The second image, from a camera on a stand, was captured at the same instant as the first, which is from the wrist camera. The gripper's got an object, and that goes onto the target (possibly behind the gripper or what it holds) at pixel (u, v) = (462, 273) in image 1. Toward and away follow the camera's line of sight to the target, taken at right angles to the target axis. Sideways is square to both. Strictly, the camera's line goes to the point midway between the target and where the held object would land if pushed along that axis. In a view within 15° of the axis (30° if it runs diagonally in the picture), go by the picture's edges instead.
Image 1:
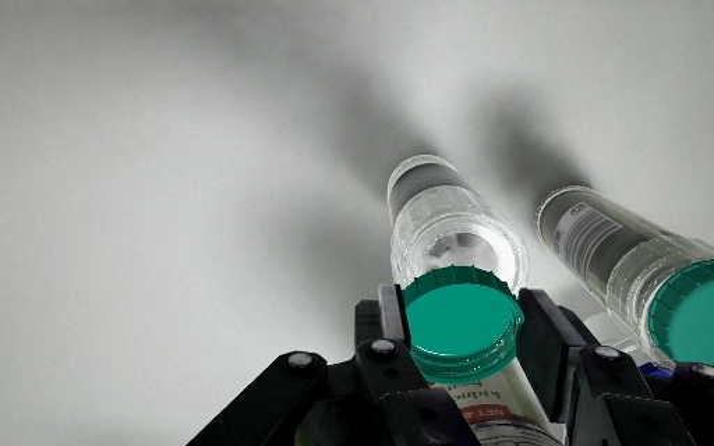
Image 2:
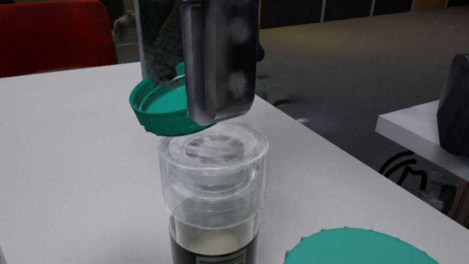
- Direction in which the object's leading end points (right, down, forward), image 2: [0.20, 0.79, 0.58]
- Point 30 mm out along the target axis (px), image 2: (212, 67)
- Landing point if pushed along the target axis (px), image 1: (447, 295)
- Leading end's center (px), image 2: (190, 109)
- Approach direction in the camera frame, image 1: [0.02, -0.27, 0.96]
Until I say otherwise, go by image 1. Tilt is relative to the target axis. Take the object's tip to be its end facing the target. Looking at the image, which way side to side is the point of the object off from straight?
Right
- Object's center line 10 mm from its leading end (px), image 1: (458, 333)
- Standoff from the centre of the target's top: 13 mm
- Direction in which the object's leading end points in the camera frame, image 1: [0.02, -0.52, 0.86]
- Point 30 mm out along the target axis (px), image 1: (480, 311)
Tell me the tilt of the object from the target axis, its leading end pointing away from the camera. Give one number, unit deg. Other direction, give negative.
-13.9
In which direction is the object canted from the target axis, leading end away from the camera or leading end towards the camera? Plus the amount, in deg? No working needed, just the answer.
13.9° towards
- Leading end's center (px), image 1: (453, 311)
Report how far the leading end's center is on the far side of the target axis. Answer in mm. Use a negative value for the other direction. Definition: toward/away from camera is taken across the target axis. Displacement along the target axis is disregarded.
6
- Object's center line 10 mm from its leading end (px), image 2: (182, 87)
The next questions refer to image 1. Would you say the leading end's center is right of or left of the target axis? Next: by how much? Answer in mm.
7 mm left
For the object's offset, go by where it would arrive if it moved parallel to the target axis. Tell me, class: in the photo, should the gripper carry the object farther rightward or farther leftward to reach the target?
It should carry it farther rightward.
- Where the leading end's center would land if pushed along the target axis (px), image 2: (191, 137)
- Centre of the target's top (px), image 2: (214, 137)
